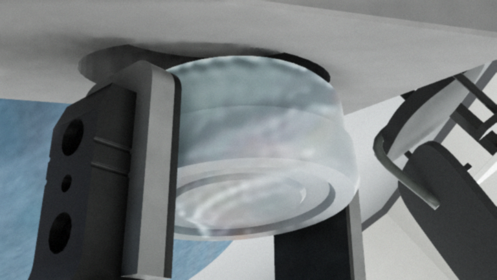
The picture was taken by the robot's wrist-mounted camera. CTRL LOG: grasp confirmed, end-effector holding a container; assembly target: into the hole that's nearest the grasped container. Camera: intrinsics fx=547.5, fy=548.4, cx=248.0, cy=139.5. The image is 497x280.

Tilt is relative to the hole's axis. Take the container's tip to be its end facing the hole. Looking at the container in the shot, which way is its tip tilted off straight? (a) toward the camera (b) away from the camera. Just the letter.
b

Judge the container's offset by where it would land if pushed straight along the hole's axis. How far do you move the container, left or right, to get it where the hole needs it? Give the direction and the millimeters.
5.8 mm left

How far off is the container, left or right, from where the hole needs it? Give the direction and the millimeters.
5.8 mm right

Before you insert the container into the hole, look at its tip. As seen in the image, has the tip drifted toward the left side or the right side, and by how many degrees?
The left side, 5 degrees

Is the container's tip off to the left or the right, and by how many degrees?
The left, 5°

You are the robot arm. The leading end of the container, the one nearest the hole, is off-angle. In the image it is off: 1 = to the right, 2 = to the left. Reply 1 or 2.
2
